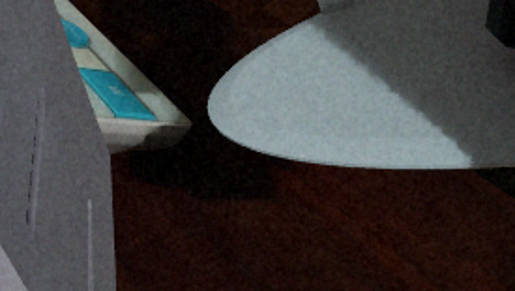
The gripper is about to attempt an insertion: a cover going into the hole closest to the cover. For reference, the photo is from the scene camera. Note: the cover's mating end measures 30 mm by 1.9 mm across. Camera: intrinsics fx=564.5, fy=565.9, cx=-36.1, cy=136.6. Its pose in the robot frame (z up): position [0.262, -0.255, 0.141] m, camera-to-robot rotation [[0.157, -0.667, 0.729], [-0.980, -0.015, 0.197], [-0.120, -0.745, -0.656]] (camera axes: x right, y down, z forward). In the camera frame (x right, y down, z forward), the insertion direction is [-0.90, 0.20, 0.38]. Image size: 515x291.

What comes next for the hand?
Tilt the cover's back end 10 degrees away from the viewer, pivoting on its leading end. Roll it 6 degrees anticlockwise, as seen from its back end. Move the cover 1.0 mm toward the bottom of the picture and 4.4 mm toward the viewer. Then slide it straight in.
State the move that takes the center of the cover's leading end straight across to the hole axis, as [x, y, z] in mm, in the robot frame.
[-4.0, 0.6, 2.0]
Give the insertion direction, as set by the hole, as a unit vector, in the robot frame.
[0.00, 0.96, -0.29]
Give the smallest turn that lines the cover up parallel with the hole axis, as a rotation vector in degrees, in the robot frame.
[8, 2, 6]
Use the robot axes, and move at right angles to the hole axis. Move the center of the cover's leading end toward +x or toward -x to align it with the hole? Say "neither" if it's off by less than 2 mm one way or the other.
-x
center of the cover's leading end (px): (208,109)
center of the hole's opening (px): (37,151)
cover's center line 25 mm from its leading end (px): (448,52)
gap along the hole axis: 22.8 mm
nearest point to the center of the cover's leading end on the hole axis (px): (210,116)
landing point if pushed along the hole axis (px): (43,143)
